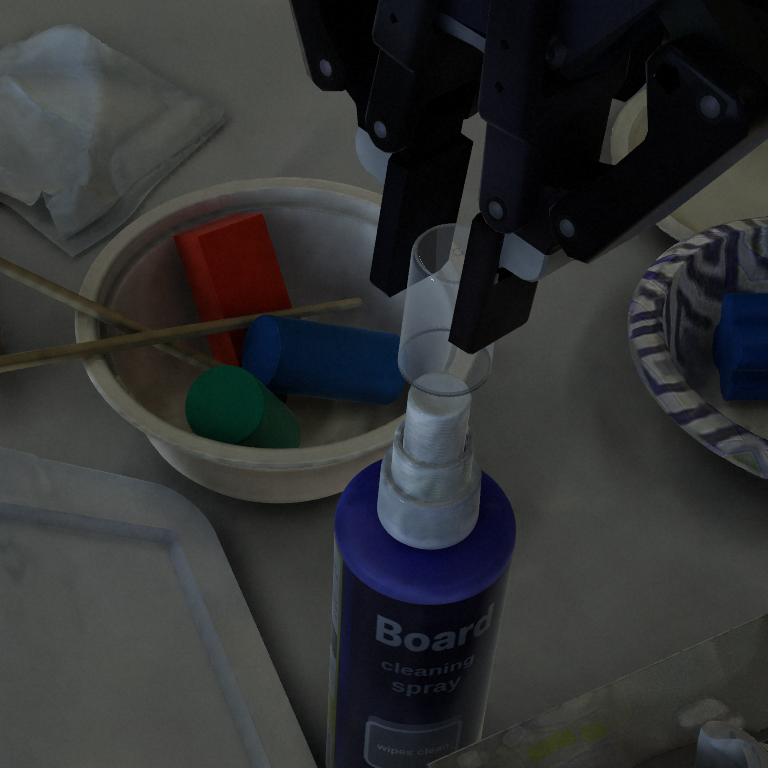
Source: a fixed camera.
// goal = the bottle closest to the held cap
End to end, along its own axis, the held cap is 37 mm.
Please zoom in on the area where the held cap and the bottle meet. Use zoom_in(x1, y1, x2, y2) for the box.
zoom_in(320, 210, 580, 470)
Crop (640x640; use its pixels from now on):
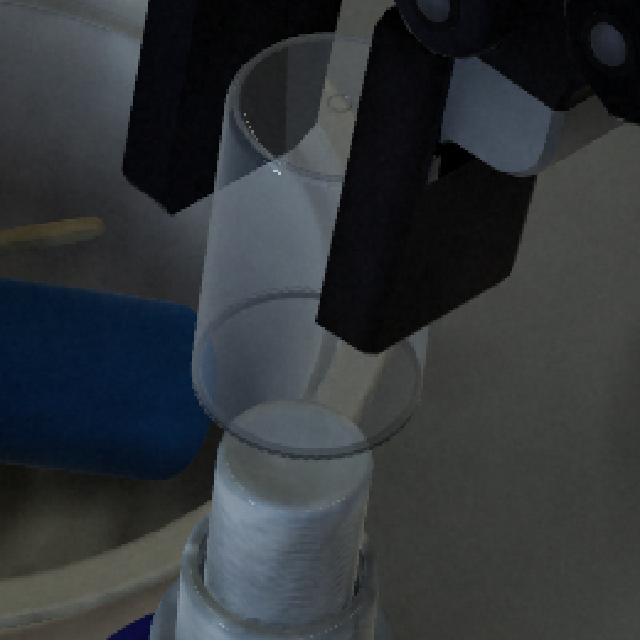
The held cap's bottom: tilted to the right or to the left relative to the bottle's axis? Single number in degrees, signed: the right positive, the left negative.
0
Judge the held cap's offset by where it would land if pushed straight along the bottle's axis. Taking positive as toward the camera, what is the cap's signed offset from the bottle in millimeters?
+3.1 mm
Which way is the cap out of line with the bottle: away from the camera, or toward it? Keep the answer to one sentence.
It is out of line toward the camera.
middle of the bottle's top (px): (295, 452)
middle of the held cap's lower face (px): (306, 374)
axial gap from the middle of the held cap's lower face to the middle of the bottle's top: 14.8 mm
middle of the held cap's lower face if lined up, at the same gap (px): (306, 352)
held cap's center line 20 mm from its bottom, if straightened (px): (322, 231)
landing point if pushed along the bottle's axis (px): (295, 474)
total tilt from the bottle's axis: 1 degree
